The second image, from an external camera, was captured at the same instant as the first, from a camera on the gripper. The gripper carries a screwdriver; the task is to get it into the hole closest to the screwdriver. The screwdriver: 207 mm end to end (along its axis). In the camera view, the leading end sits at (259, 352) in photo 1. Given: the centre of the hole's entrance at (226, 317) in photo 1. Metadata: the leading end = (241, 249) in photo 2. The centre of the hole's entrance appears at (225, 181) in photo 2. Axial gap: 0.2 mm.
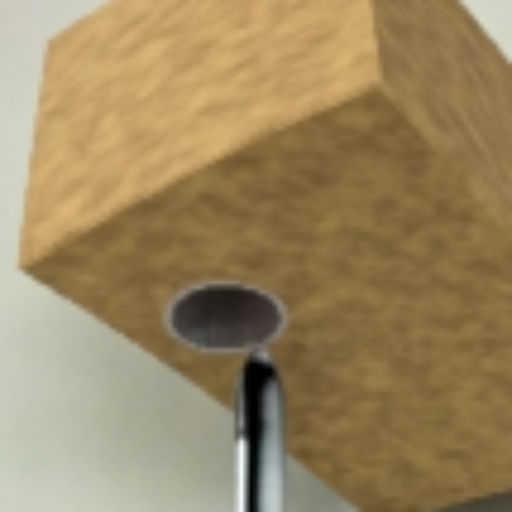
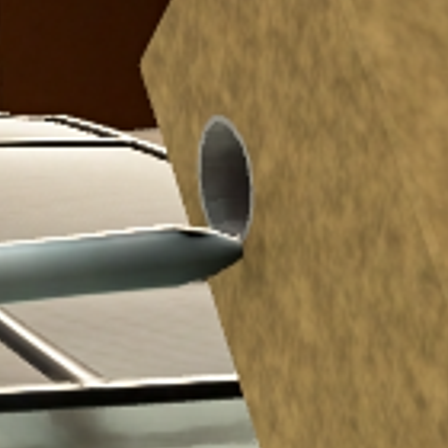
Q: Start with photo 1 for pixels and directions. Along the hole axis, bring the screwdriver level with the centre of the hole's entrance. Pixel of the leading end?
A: (259, 351)
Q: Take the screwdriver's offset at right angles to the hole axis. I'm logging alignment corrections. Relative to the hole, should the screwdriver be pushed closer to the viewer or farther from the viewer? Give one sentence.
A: It should be pushed closer to the viewer.
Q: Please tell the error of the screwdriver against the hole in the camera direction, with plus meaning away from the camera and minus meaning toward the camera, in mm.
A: +6 mm
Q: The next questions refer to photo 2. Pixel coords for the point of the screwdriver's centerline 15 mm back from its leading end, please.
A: (73, 265)
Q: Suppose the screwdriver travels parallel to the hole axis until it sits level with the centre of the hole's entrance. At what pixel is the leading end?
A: (243, 249)
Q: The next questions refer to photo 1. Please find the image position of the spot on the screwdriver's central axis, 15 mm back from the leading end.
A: (257, 453)
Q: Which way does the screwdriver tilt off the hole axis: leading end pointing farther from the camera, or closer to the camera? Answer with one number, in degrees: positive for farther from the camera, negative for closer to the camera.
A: 0
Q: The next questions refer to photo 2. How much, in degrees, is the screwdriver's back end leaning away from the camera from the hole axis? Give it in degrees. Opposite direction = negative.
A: 2
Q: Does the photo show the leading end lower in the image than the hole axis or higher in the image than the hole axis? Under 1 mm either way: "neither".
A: lower
